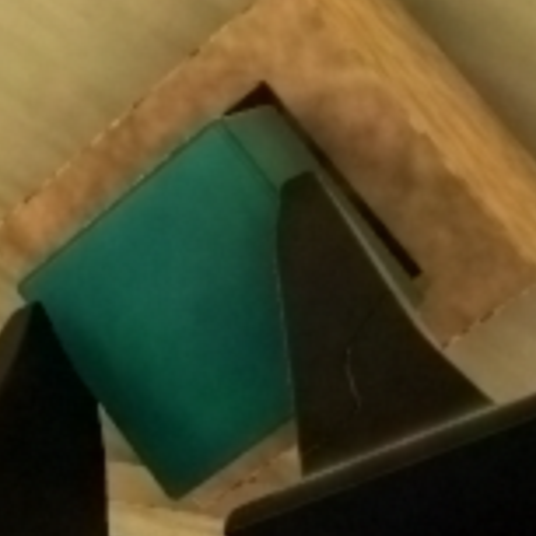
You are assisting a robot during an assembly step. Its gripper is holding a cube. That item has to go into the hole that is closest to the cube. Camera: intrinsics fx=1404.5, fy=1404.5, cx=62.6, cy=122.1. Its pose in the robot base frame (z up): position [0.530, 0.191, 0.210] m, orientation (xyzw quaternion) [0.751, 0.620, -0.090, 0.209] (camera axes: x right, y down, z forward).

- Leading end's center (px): (250, 276)
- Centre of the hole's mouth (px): (244, 258)
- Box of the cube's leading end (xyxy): [86, 100, 431, 445]
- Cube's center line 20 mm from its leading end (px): (205, 306)
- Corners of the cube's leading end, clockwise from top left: (86, 253), (271, 100), (431, 300), (230, 445)
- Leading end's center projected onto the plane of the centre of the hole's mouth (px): (256, 269)
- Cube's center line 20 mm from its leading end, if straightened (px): (203, 326)
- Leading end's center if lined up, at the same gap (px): (238, 264)
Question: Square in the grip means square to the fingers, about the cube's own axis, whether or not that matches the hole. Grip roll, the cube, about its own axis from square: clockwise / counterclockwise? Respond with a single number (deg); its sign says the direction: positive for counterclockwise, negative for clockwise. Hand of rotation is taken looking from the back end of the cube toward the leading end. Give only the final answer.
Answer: +12
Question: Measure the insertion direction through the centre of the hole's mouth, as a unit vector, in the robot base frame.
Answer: [0.00, 0.00, -1.00]
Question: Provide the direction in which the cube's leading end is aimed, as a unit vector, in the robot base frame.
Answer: [0.12, -0.03, -0.99]
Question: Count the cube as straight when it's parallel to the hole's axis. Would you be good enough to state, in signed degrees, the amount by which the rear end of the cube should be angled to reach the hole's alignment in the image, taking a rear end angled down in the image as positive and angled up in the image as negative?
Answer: +7°
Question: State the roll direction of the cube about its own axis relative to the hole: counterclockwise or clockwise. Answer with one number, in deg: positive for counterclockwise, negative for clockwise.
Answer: 0
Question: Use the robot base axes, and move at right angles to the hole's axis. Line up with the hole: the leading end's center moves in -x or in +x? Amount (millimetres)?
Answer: -x, 1.7 mm
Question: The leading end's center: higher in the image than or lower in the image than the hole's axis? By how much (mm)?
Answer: Lower, 1.3 mm
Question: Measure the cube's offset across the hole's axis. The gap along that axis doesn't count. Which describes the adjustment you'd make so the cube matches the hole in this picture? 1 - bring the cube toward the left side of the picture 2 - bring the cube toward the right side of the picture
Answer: 1
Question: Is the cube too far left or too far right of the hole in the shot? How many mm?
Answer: Right, 1.6 mm
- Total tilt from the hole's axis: 7°
